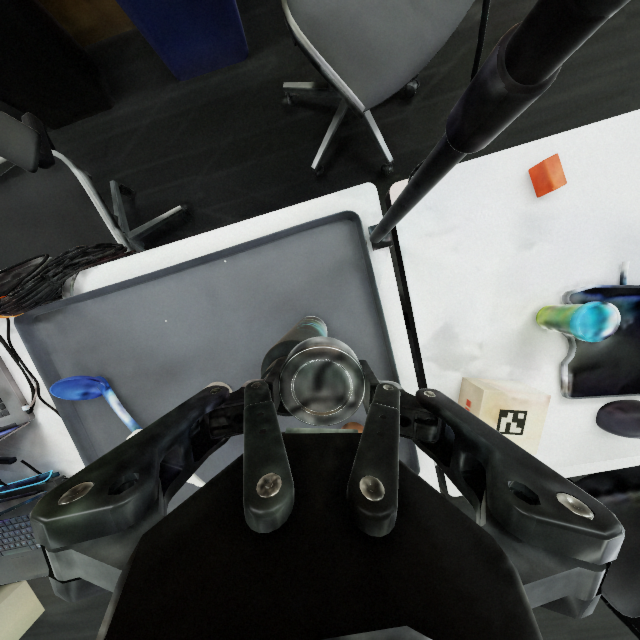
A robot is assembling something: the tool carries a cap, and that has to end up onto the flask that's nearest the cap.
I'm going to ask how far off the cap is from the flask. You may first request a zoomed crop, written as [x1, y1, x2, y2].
[200, 220, 430, 450]
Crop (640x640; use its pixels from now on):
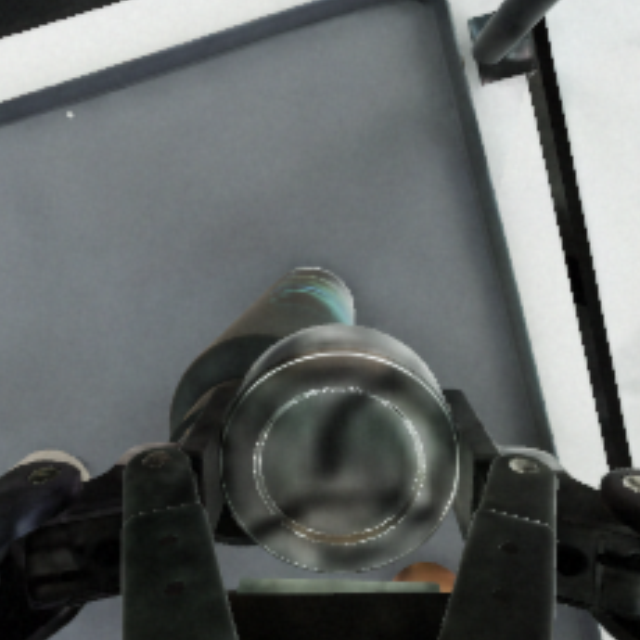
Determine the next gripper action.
Move the cap 24 mm left and 32 mm farther from the camera. Then guide it straight on.
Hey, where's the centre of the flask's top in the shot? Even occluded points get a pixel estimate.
[238, 475]
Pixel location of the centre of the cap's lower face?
[339, 425]
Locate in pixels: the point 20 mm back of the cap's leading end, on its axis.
[338, 464]
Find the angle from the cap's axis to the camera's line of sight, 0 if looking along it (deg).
26°
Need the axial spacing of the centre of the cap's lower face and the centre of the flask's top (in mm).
17 mm
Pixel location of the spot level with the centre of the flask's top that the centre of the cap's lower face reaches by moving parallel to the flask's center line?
[341, 401]
